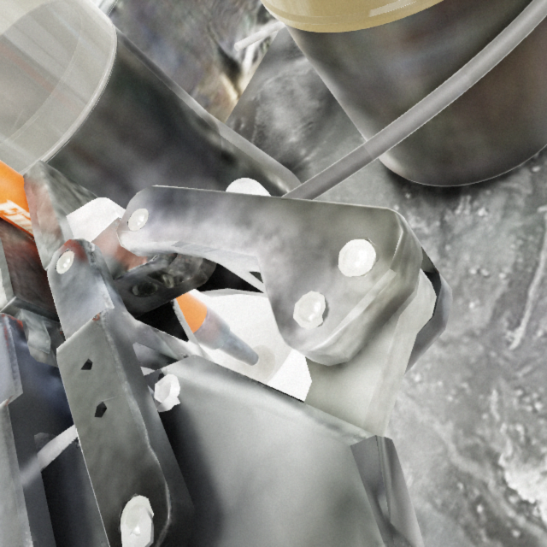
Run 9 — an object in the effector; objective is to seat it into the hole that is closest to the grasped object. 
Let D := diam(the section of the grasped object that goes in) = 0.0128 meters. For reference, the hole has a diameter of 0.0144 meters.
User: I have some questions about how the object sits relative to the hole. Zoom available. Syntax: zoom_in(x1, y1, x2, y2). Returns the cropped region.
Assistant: zoom_in(160, 260, 300, 400)
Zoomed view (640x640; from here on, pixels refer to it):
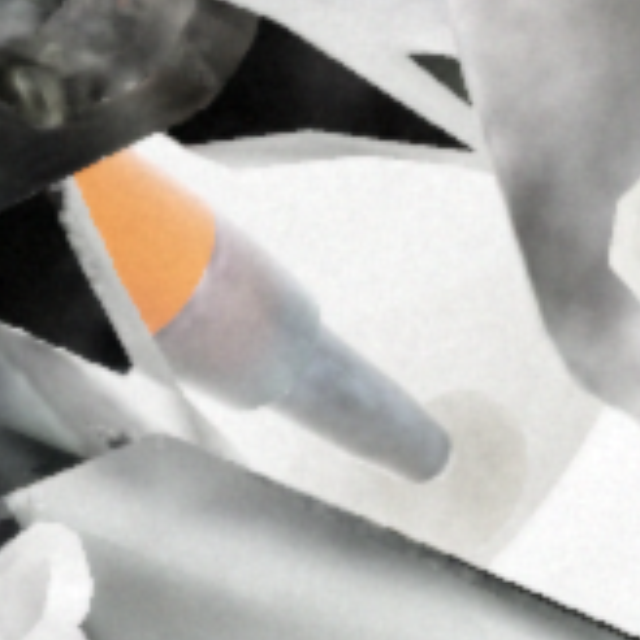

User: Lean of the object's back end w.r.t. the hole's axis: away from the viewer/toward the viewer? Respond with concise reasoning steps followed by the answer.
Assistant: If it were straight, the object would be seen about 35° from end-on
It's seen about 47° from end-on
Its back end leans 47 - 35 = 12° away from the viewer, so its leading end points toward the viewer
Answer: Away

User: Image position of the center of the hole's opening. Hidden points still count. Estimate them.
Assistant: [452, 472]

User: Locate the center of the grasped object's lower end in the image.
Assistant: [443, 466]

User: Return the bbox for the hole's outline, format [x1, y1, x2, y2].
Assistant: [379, 389, 527, 558]

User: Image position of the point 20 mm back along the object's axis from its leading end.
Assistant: [288, 361]

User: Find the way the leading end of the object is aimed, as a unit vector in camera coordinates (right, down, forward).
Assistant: [0.59, 0.51, 0.63]

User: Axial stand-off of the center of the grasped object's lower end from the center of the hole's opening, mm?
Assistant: 1.2 mm

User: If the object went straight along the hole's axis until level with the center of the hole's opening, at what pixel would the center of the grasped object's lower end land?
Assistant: [451, 470]
